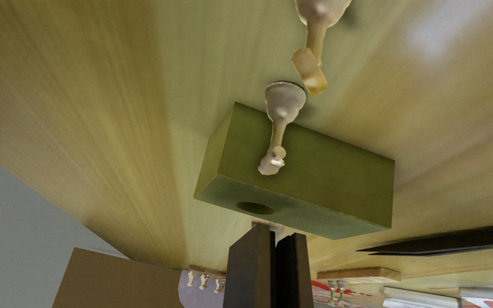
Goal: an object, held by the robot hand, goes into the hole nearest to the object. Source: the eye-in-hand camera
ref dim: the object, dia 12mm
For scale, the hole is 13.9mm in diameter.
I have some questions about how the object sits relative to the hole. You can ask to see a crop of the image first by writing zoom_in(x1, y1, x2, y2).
zoom_in(190, 110, 330, 250)
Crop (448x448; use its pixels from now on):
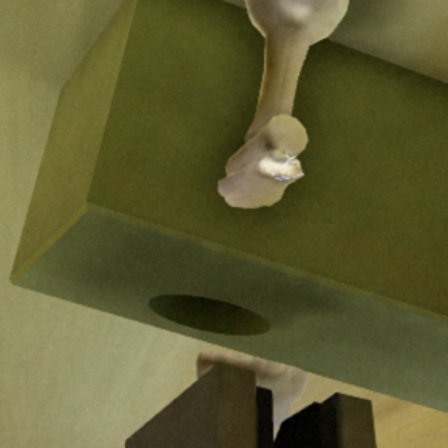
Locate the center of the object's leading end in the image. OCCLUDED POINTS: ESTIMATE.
(252, 363)
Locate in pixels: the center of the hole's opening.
(209, 315)
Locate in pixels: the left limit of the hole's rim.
(147, 303)
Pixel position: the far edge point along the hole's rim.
(207, 331)
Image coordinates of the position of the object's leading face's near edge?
(255, 357)
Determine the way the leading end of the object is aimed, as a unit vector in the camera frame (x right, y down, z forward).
[0.19, -0.94, 0.28]
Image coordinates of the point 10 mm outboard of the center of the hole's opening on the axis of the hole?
(191, 403)
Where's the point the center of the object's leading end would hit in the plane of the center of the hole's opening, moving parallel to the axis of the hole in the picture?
(260, 319)
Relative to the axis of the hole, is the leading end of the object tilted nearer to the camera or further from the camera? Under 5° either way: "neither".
Nearer
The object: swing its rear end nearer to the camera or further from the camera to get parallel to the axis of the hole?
Nearer
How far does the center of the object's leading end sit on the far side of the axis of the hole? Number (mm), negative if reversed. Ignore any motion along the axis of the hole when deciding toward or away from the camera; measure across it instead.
-2.8
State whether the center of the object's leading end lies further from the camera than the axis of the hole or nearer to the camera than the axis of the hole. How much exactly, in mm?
2.8 mm nearer
